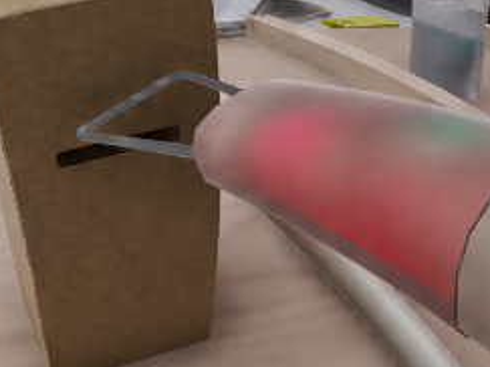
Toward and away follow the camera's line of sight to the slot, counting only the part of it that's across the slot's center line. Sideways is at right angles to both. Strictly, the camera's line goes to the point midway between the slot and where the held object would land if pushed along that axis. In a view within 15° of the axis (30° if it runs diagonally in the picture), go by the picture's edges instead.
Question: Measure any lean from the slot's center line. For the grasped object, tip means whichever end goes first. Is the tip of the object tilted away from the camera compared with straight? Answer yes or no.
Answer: yes
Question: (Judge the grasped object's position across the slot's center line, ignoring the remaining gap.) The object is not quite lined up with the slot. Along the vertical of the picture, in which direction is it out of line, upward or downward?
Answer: Upward
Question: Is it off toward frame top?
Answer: Yes
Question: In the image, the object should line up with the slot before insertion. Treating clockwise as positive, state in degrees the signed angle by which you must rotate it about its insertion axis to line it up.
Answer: +17°
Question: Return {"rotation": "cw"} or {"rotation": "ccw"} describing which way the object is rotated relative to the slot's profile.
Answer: {"rotation": "ccw"}
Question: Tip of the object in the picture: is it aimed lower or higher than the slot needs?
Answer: lower
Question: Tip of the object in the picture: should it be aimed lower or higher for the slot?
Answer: higher
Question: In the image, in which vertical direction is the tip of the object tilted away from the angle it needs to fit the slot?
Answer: Down
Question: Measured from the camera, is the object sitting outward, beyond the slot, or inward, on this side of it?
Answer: Inward
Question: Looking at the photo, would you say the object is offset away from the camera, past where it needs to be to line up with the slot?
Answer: No
